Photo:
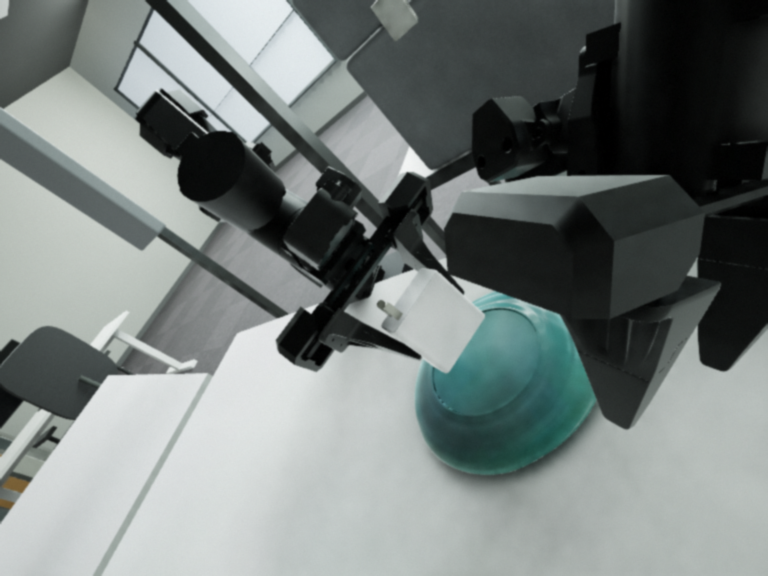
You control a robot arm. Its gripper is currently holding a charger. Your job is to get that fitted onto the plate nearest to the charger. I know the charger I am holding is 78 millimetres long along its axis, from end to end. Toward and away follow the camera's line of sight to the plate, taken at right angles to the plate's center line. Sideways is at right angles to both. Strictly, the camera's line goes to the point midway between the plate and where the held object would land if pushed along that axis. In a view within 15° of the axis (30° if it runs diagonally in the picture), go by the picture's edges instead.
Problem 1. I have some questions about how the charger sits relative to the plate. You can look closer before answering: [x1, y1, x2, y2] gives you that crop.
[330, 220, 590, 480]
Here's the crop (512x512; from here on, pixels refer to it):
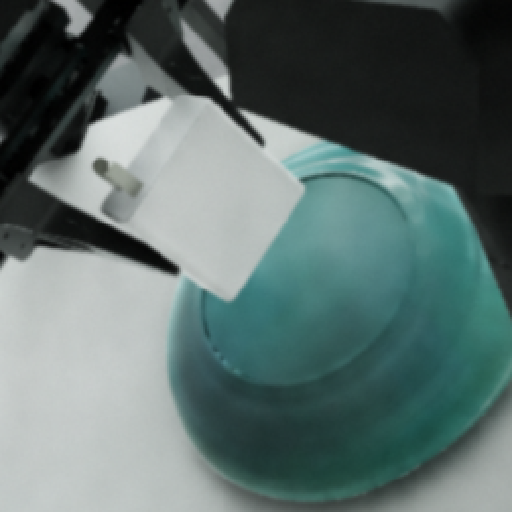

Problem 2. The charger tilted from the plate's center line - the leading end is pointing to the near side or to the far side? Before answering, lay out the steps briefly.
If it were straight, the charger would be seen about 48° from end-on
It's seen about 53° from end-on
Its back end leans 53 - 48 = 5° to the far side, so its leading end points to the near side
=> near side

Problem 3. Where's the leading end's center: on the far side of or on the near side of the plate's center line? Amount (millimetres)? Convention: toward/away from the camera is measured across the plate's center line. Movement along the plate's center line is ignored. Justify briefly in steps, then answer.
Leading end at (252, 237), plate at (297, 274)
Gap along the axis ≈ 27.8 mm
Pushed straight on, it lands at (288, 269)
Its miss has a component of 10.0 px to the far side
Scale that way ≈ 1.71 px/mm
Offset = 10.0 / 1.71 = 5.8 mm
=> far side, 5.8 mm

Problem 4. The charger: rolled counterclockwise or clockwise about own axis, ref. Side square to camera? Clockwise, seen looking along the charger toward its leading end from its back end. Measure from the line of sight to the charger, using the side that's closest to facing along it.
counterclockwise
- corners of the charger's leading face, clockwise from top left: (271, 176), (309, 187), (232, 305), (198, 285)
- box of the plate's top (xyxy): [193, 166, 424, 400]
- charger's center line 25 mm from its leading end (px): (214, 205)
